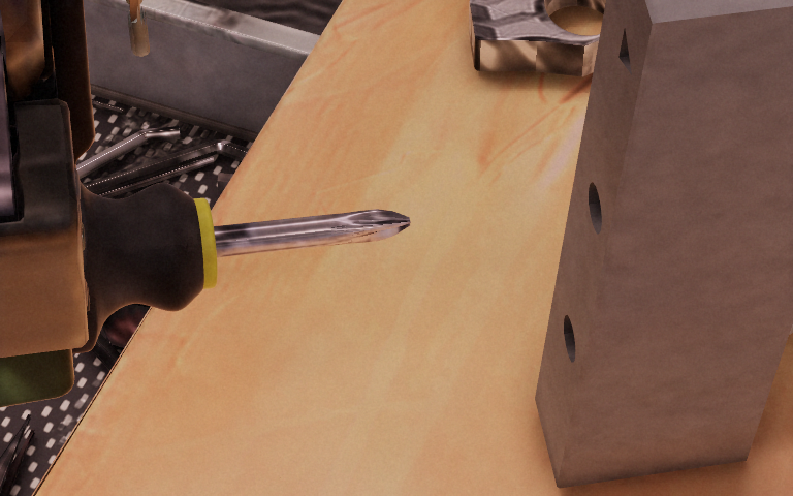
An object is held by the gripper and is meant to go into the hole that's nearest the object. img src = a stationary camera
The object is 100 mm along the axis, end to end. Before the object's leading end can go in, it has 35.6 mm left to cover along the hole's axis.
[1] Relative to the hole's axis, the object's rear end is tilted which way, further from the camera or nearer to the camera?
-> nearer
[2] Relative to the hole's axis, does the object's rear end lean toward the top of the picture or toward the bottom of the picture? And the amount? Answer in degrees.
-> 1° up
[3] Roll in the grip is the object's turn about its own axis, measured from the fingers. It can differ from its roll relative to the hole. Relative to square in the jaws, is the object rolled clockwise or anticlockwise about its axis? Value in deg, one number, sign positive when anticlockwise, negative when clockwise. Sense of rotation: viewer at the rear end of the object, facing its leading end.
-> -7
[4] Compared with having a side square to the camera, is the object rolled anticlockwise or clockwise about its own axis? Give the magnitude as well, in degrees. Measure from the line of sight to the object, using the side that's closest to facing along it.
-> 35° anticlockwise
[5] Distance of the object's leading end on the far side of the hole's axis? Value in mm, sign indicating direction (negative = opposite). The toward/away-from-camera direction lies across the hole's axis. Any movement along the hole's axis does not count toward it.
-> -1.8
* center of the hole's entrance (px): (594, 208)
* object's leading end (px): (409, 221)
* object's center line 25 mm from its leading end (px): (277, 235)
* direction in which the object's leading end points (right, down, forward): [0.98, -0.11, 0.16]
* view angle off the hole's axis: 77°
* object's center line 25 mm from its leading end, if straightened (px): (277, 238)
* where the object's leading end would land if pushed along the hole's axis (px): (595, 197)
